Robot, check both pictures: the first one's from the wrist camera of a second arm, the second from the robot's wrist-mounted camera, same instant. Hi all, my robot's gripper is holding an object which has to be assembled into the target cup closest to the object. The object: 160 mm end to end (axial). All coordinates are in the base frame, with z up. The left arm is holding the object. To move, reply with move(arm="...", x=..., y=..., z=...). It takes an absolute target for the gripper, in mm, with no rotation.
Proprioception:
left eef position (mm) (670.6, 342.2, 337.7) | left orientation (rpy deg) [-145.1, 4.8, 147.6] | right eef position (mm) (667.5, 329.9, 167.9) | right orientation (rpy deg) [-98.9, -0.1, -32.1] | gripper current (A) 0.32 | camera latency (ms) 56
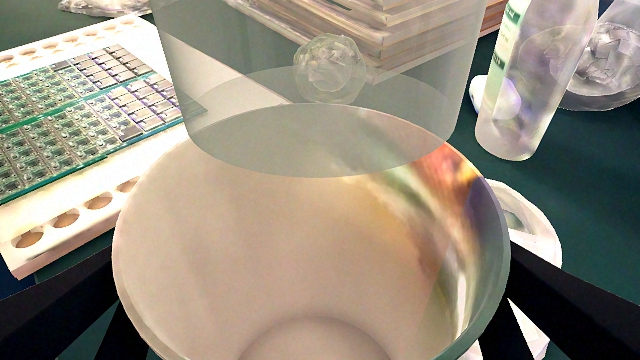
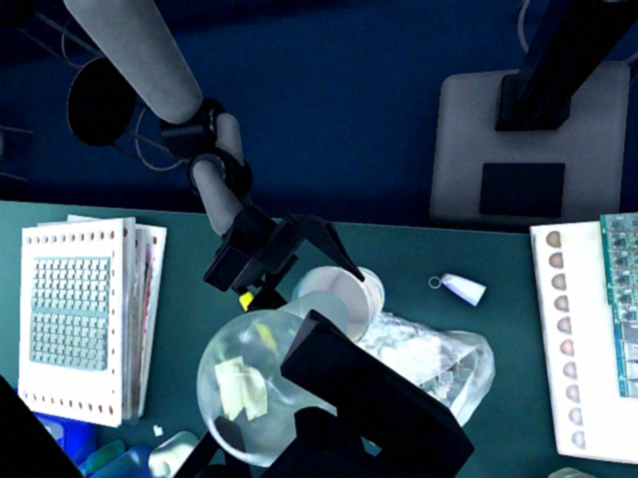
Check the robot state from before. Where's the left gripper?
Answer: (670.6, 342.2, 337.7)
